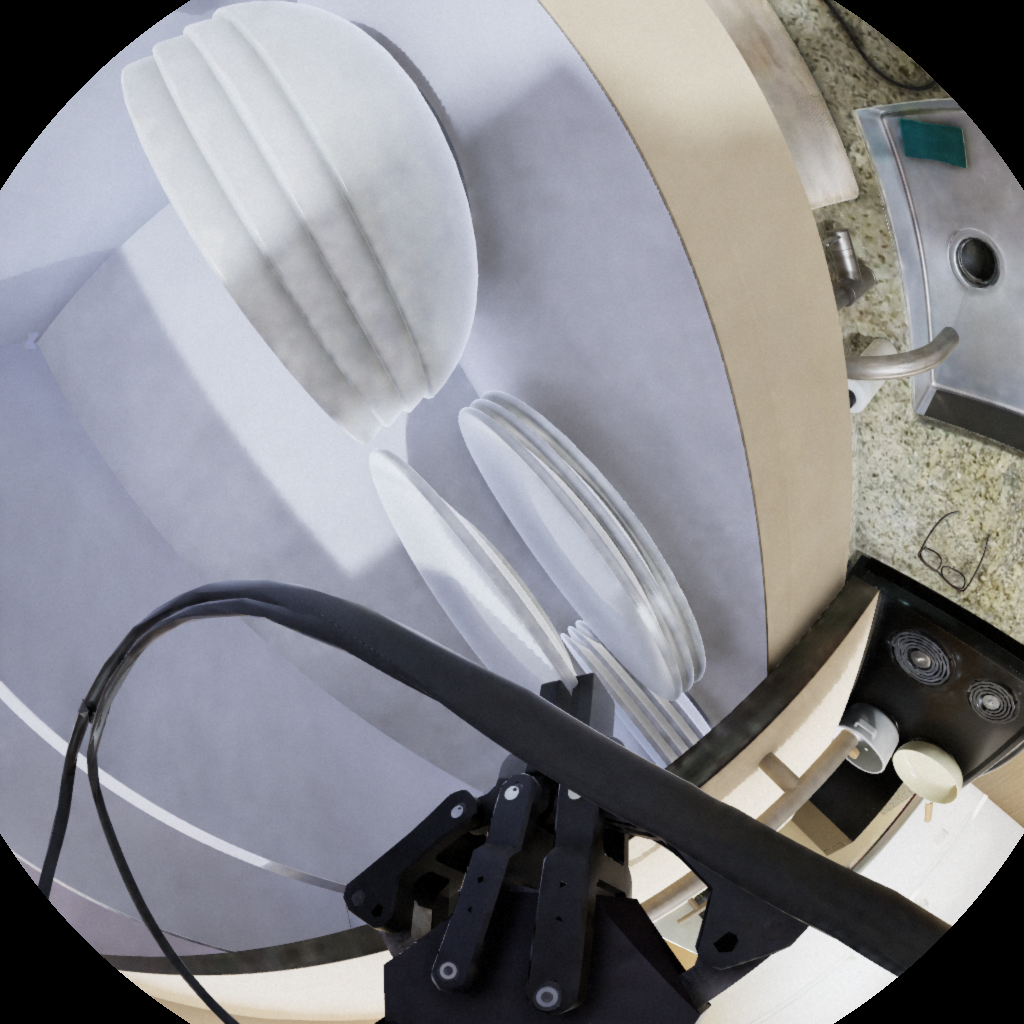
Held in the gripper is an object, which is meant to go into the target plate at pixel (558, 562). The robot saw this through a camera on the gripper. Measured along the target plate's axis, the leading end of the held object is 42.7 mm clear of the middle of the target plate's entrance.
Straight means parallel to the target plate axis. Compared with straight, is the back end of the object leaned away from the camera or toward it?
Toward the camera
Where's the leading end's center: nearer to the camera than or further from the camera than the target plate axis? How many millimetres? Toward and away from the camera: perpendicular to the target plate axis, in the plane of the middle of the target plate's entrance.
Hard to tell from this view: probably between 22.0 mm nearer and 1.0 mm nearer. I'd look again from closer, or from another side.
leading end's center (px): (501, 601)
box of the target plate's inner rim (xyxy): [462, 417, 670, 695]
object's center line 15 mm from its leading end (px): (480, 616)
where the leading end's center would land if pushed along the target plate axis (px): (560, 559)
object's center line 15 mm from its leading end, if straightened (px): (480, 616)
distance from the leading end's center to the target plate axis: 15.0 mm
